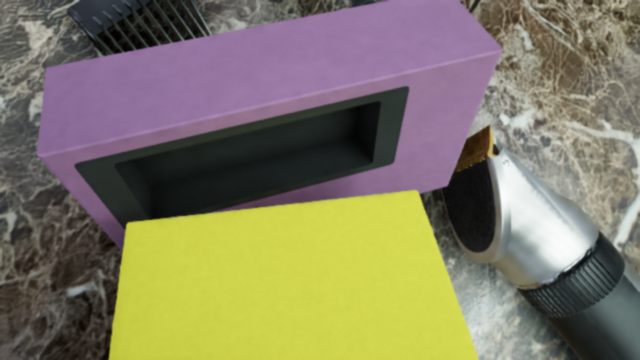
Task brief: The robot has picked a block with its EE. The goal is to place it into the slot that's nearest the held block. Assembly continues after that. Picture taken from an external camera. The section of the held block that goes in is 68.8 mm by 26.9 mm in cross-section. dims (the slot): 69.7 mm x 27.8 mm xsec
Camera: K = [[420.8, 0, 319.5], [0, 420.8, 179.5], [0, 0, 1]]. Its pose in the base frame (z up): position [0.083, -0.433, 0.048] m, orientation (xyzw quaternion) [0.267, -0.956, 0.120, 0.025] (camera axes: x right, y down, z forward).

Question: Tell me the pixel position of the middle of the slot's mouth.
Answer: [261, 163]

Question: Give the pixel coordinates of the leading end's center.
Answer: [280, 231]

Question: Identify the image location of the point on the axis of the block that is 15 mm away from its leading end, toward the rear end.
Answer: [286, 286]

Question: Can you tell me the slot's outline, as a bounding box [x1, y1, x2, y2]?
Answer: [112, 100, 381, 221]

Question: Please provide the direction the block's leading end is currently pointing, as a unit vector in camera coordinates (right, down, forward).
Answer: [-0.16, -0.79, 0.59]

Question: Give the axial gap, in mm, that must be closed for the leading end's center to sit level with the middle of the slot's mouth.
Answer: 20.9 mm

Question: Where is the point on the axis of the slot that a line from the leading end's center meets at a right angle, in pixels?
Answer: [279, 225]

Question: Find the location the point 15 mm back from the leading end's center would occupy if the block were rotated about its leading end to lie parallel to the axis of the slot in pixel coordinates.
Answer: [295, 284]

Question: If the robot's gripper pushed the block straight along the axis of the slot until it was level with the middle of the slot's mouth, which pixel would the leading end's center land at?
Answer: [262, 170]

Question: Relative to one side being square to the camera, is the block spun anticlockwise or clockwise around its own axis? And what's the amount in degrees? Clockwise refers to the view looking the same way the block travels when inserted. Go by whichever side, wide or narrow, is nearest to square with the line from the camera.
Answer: Clockwise, 1°

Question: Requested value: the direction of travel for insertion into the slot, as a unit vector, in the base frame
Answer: [0.66, -0.62, -0.41]

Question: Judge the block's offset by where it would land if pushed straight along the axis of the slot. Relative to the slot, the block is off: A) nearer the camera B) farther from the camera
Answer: B

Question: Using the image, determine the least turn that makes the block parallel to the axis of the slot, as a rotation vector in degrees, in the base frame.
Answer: [2, -3, 8]

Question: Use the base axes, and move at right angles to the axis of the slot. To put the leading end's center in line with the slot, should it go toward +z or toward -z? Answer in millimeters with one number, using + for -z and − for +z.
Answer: -2.8

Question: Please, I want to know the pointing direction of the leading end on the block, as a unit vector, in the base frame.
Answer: [0.55, -0.72, -0.42]

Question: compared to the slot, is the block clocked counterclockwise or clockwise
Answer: clockwise

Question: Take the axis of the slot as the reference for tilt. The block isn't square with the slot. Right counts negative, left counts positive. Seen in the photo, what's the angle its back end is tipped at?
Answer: 8°

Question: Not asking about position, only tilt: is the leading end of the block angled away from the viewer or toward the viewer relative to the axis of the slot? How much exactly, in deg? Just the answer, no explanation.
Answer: Away, 1°

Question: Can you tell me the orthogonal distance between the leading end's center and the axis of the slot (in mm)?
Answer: 3.1 mm
